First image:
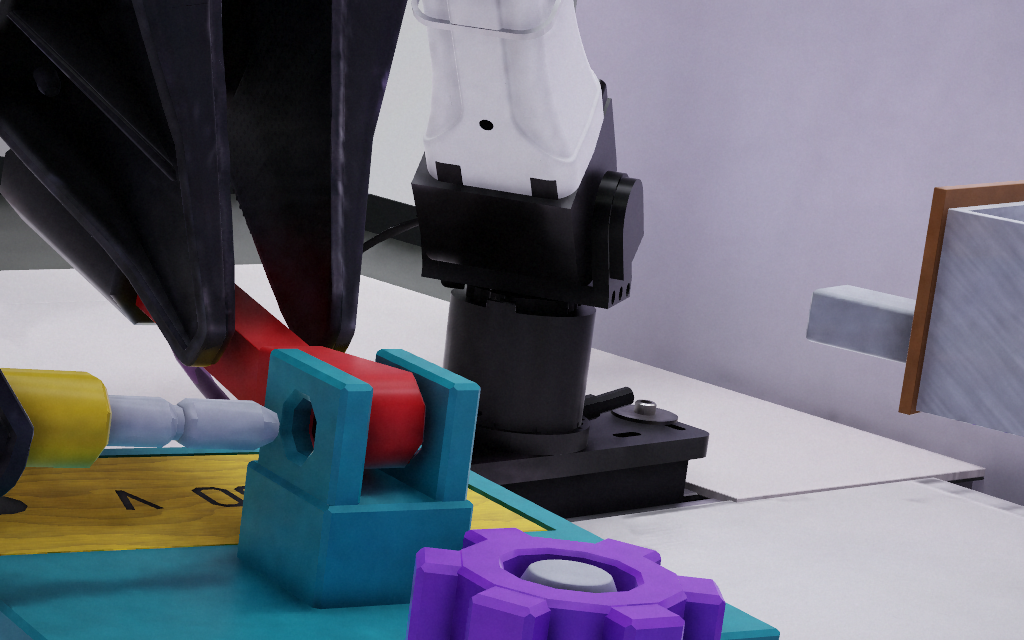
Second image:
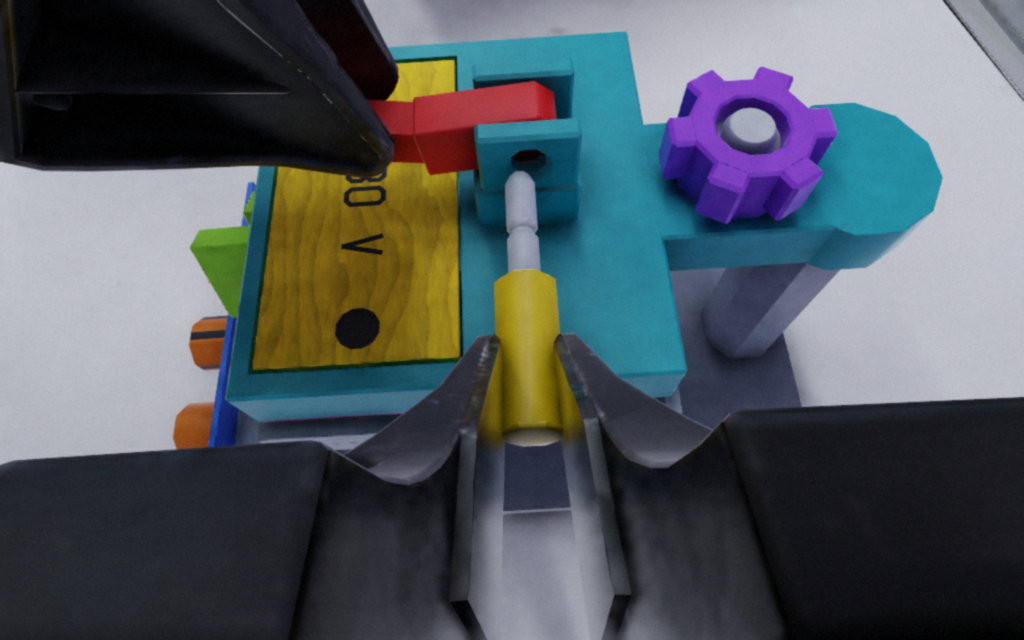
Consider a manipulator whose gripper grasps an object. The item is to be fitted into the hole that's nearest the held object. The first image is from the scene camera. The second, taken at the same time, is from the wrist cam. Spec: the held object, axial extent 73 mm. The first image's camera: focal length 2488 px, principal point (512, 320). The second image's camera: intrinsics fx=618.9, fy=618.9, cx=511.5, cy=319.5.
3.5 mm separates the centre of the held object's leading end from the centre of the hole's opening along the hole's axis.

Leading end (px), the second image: (519, 176)
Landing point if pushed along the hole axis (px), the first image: (291, 425)
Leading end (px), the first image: (273, 426)
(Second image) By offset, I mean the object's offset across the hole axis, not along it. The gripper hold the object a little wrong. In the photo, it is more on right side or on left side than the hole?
Left side
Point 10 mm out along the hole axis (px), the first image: (246, 428)
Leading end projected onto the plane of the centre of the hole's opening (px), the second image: (518, 166)
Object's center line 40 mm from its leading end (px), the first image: (57, 418)
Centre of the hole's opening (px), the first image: (298, 427)
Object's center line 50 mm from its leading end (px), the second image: (528, 343)
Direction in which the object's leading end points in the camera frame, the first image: [0.84, 0.05, 0.55]
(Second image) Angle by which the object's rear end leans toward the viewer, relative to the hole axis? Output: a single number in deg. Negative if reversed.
3
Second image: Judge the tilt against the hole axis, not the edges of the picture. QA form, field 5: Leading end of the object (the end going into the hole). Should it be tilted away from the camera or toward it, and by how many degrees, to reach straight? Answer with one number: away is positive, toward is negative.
-3°
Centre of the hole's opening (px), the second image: (529, 164)
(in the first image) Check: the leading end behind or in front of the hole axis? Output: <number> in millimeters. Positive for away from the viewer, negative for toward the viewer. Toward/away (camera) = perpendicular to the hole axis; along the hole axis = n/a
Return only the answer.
2.9
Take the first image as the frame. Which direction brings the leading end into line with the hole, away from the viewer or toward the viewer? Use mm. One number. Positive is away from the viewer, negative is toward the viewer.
-2.9
